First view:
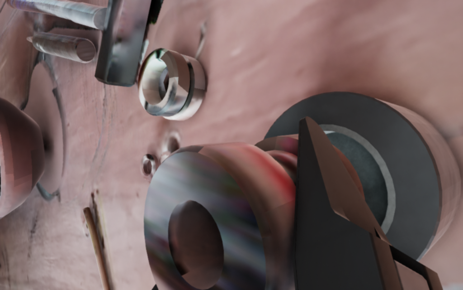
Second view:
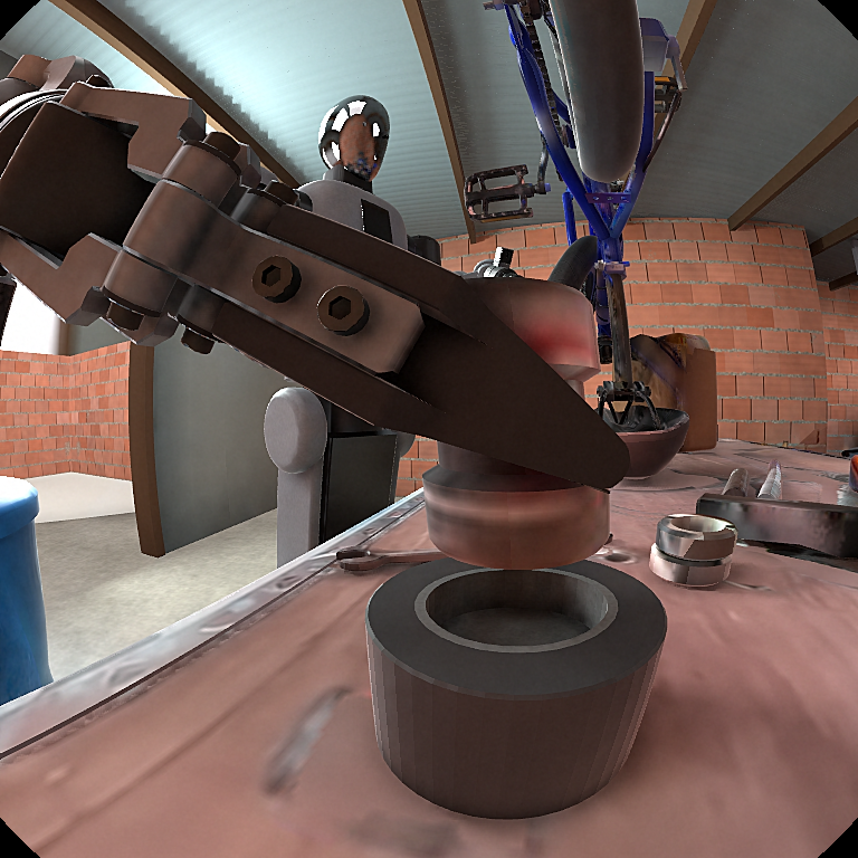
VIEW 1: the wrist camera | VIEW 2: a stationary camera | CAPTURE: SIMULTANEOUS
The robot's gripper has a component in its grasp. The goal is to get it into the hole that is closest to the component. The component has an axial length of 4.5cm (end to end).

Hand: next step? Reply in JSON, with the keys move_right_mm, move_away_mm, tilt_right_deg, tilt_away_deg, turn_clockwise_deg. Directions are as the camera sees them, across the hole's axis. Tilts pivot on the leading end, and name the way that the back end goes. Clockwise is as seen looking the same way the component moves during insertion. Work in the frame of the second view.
{"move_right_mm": 0.3, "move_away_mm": -0.3, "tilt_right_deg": 0, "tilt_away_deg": 1, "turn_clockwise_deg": 0}
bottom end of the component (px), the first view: [306, 194]
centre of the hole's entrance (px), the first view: [328, 188]
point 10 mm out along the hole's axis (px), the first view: [313, 191]
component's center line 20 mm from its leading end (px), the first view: [266, 204]
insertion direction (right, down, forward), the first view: [0.67, 0.00, 0.74]
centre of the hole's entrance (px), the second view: [517, 601]
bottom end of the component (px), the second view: [519, 537]
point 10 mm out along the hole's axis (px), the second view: [520, 555]
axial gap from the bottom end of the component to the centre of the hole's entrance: 14 mm
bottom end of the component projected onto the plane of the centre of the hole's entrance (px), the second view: [516, 600]
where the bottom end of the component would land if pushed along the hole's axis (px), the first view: [328, 189]
